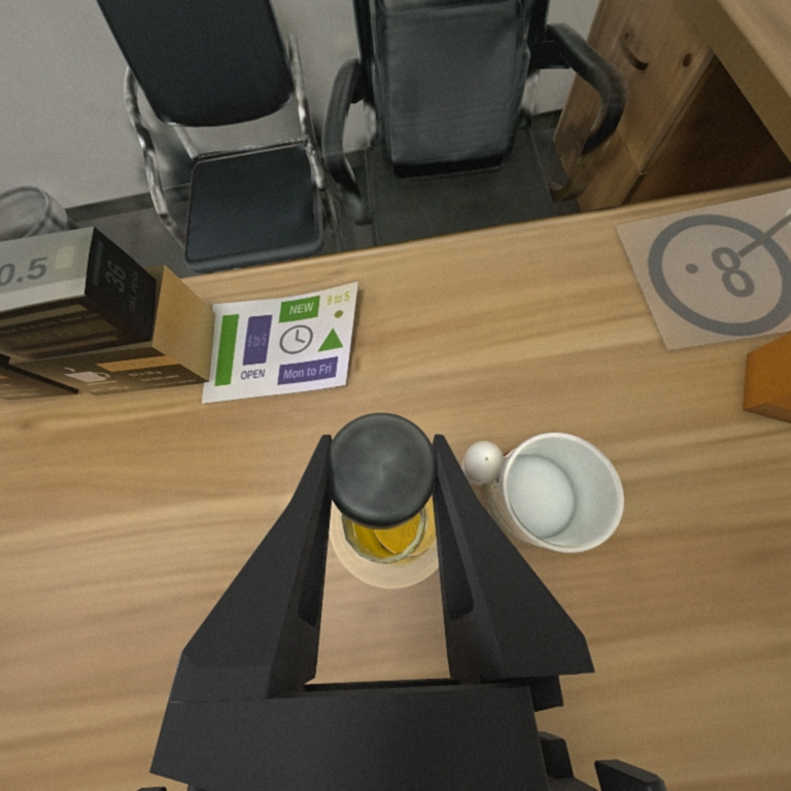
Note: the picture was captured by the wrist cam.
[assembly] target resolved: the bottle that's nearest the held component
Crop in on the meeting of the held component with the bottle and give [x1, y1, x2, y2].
[220, 350, 500, 630]
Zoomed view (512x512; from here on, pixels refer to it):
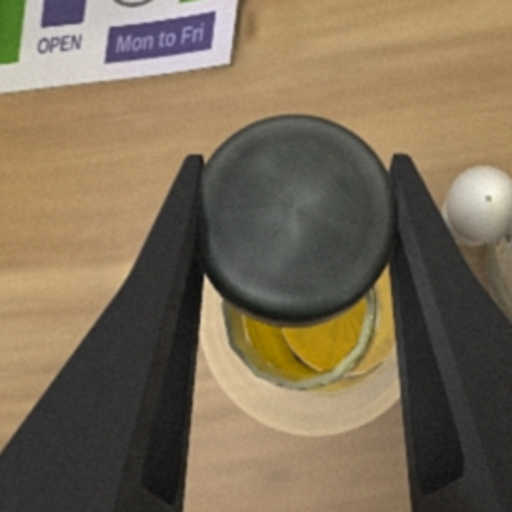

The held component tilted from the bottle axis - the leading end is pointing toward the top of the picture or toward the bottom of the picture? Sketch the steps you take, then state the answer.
Leading end at (294, 226)
10 mm back along its center line: (294, 216)
If it were straight, that would be at (288, 221)
The difference has a component of 4.7 px toward the top of the picture
At about 4.97 px/mm, that's 4.7 / 4.97 = 0.9 mm
Its back end leans asin(0.9 / 10) = 5° that way, so its leading end points toward the bottom of the picture
=> down

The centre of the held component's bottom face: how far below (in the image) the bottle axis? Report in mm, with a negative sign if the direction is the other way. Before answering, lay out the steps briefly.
Leading end at (294, 226), bottle at (296, 305)
Gap along the axis ≈ 17.6 mm
Pushed straight on, it lands at (303, 234)
Its miss has a component of 70.7 px toward the top of the picture
Scale that way ≈ 4.33 px/mm
Offset = 70.7 / 4.33 = 16.3 mm
=> -16.3

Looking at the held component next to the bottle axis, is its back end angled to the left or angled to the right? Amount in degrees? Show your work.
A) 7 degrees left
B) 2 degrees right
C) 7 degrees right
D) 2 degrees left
Leading end at (294, 226)
10 mm back along its center line: (294, 216)
If it were straight, that would be at (288, 221)
The difference has a component of 6.4 px to the right
At about 4.88 px/mm, that's 6.4 / 4.88 = 1.3 mm
Its back end leans asin(1.3 / 10) = 7° that way, so its leading end points to the left
=> C
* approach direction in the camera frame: [0.08, 0.32, 0.94]
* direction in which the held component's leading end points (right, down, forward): [-0.05, 0.41, 0.91]
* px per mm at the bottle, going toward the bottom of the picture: 4.5
